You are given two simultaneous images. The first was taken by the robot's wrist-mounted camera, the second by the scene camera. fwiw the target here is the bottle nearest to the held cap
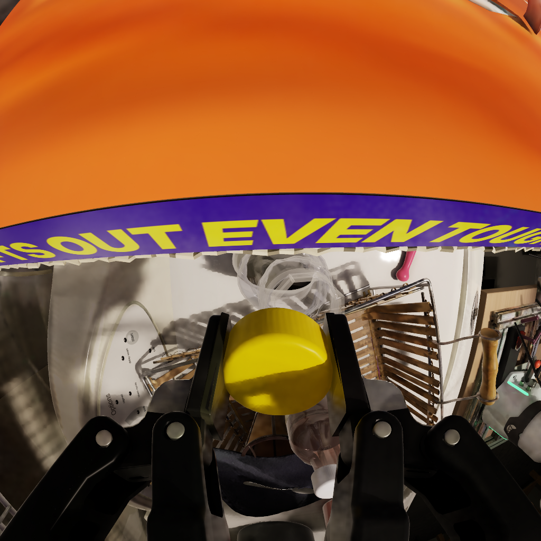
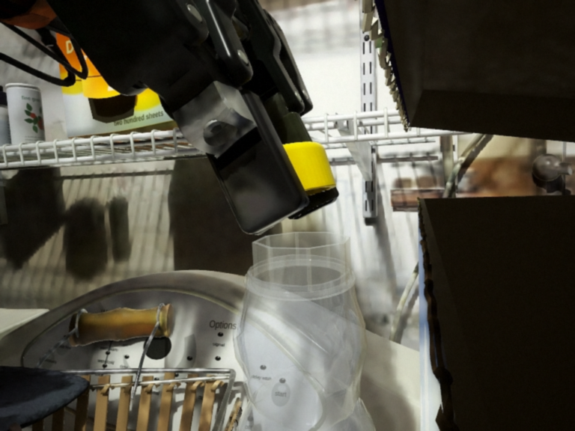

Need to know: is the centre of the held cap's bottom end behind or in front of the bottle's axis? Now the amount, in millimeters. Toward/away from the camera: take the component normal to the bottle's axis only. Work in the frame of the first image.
5.3 mm behind
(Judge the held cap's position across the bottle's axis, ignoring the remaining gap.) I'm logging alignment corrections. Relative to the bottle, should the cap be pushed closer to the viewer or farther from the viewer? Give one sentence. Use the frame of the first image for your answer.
It should be pushed closer to the viewer.
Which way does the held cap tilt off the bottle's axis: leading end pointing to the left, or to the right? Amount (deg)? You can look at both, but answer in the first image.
7 degrees right
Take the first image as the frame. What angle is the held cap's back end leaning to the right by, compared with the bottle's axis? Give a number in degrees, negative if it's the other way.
-7
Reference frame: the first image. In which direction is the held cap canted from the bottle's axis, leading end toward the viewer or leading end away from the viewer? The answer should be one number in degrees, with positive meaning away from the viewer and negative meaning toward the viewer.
-12
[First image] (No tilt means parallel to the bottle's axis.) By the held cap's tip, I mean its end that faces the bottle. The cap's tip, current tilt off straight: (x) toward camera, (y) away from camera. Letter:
x
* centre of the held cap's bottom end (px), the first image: [277, 350]
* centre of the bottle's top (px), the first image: [309, 314]
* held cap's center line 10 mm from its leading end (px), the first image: [277, 370]
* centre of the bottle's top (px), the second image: [301, 239]
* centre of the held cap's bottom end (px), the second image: [285, 199]
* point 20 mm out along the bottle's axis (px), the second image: [298, 174]
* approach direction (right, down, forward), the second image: [0.05, 0.99, 0.12]
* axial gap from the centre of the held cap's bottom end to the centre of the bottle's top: 11.4 mm
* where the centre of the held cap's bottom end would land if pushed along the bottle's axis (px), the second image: [287, 231]
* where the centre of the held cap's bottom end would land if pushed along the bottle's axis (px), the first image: [276, 338]
